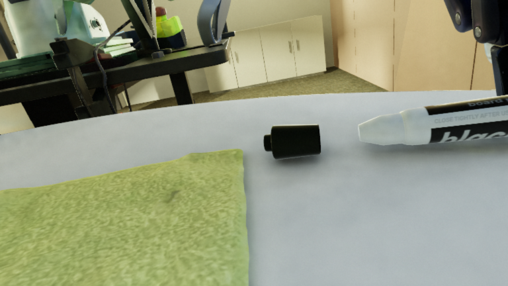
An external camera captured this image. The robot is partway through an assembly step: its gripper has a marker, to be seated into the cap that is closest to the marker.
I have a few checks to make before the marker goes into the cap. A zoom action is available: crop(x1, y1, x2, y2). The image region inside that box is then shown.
crop(270, 70, 460, 260)
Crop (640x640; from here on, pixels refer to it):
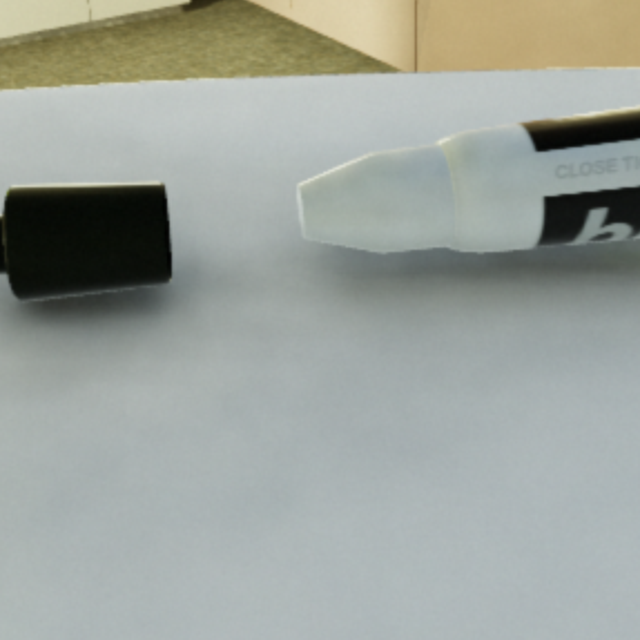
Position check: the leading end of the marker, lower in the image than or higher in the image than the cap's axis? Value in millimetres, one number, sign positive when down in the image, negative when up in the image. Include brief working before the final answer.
Leading end at (300, 211), cap at (165, 232)
Gap along the axis ≈ 19.2 mm
Pushed straight in, it lands at (166, 221)
Its miss has a component of 11.2 px up in the image
Scale that way ≈ 6.66 px/mm
Offset = 11.2 / 6.66 = 1.7 mm
So: -1.7
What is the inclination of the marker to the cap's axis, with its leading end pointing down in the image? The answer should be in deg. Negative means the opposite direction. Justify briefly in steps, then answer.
Leading end at (300, 211)
30 mm back along its center line: (533, 184)
If it were straight, that would be at (534, 194)
The difference has a component of 9.5 px up in the image
At about 7.31 px/mm, that's 9.5 / 7.31 = 1.3 mm
Its back end leans asin(1.3 / 30) = 2° that way, so its leading end points down in the image
So: +2
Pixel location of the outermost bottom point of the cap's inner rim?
(169, 282)
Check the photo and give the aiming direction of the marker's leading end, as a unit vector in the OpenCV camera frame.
[-0.95, 0.11, 0.29]
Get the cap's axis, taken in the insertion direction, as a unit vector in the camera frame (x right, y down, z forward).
[-0.96, 0.07, 0.28]
